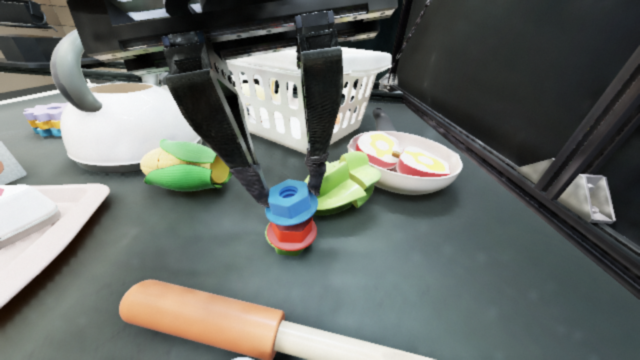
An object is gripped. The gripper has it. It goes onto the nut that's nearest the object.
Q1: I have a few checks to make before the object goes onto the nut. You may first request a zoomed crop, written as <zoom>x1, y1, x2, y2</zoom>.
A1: <zoom>250, 150, 350, 250</zoom>
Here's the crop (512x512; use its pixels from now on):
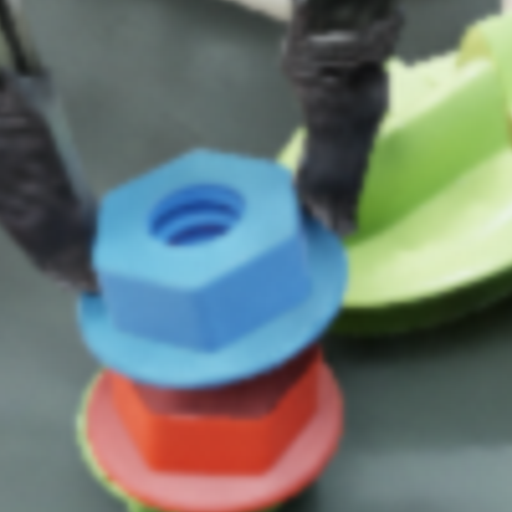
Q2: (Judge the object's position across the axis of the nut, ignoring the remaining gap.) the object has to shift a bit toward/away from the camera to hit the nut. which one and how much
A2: toward, 2.6 mm
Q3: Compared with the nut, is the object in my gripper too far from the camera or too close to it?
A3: It's too far from the camera.
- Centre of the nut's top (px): (216, 345)
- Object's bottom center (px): (216, 291)
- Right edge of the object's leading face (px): (349, 269)
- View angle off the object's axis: 50 degrees
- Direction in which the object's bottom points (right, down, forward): [0.12, 0.81, 0.57]
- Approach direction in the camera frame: [-0.07, 0.83, 0.55]
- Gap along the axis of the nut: 7.0 mm
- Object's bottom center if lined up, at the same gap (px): (216, 305)
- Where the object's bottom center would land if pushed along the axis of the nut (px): (216, 331)
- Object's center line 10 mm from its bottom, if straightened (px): (216, 229)
